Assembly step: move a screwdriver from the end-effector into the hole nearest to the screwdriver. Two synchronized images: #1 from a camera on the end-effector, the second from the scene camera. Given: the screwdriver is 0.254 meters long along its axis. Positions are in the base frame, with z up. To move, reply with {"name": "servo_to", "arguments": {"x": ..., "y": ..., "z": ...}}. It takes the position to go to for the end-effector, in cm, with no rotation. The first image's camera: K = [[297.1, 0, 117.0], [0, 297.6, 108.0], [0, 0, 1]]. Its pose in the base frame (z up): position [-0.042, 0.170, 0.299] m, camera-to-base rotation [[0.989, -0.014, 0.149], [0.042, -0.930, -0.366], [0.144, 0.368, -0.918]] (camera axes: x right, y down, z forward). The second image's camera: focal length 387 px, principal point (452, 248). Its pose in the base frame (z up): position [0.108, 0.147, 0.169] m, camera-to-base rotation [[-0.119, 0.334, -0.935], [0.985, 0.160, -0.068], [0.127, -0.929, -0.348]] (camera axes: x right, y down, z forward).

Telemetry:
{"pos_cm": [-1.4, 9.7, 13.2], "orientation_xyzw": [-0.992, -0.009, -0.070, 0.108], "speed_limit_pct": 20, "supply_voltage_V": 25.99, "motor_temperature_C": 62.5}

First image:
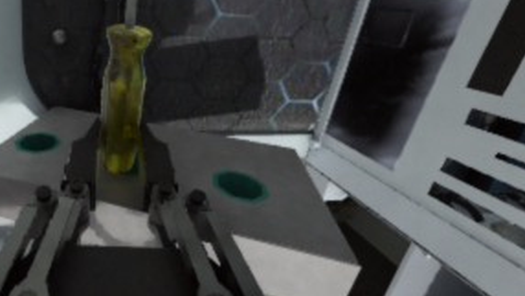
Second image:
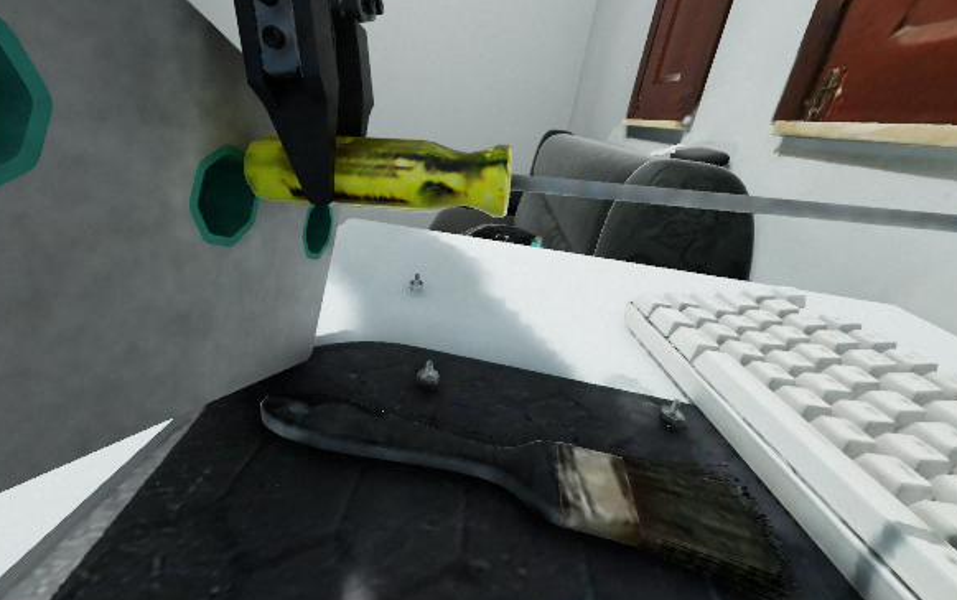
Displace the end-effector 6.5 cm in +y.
{"name": "servo_to", "arguments": {"x": -1.4, "y": 16.2, "z": 13.2}}
